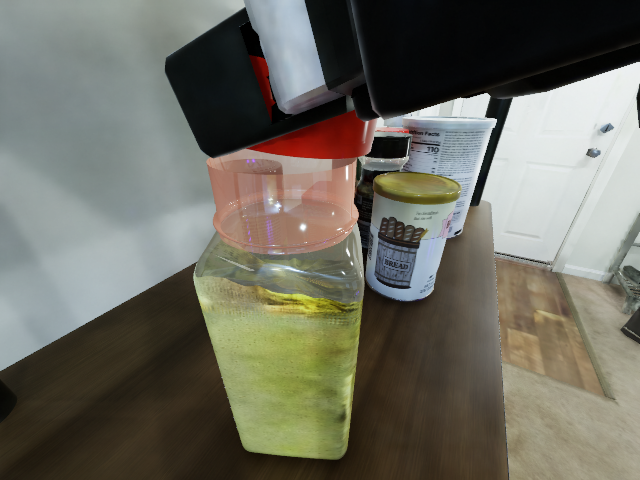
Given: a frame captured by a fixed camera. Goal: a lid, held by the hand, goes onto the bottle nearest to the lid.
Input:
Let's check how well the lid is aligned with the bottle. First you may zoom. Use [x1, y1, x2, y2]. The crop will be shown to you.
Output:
[160, 10, 480, 330]
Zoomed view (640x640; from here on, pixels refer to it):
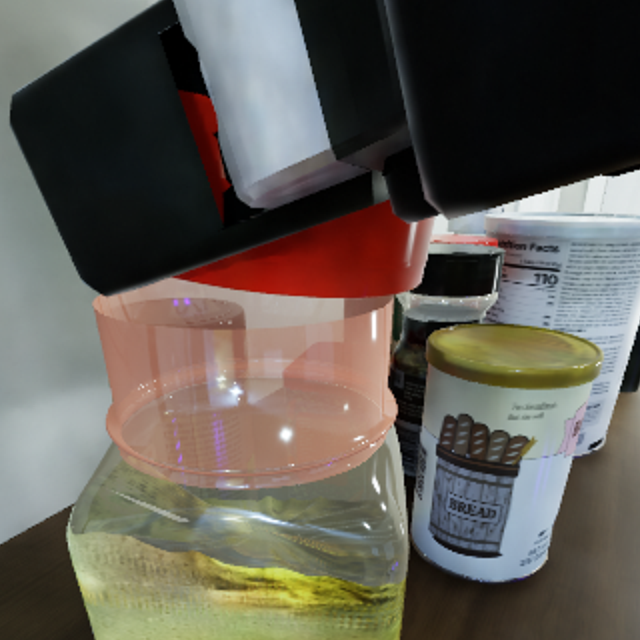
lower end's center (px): (260, 252)
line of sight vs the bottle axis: 69°
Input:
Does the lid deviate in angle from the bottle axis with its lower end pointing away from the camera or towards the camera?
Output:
away
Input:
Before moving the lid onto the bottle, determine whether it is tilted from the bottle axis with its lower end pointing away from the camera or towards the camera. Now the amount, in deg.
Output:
away, 4°
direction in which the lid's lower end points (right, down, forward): [-0.14, 0.84, 0.52]
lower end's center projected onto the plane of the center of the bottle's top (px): (267, 388)
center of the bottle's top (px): (254, 397)
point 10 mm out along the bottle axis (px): (251, 344)
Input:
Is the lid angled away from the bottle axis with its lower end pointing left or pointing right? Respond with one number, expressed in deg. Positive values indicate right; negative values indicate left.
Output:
-8
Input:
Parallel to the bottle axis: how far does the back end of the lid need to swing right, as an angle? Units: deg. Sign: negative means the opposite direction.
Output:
-8
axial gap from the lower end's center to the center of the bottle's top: 24.4 mm
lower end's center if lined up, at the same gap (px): (245, 255)
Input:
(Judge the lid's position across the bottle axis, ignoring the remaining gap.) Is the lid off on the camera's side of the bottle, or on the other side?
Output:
the other side
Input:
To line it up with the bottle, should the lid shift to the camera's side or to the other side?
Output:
the camera's side
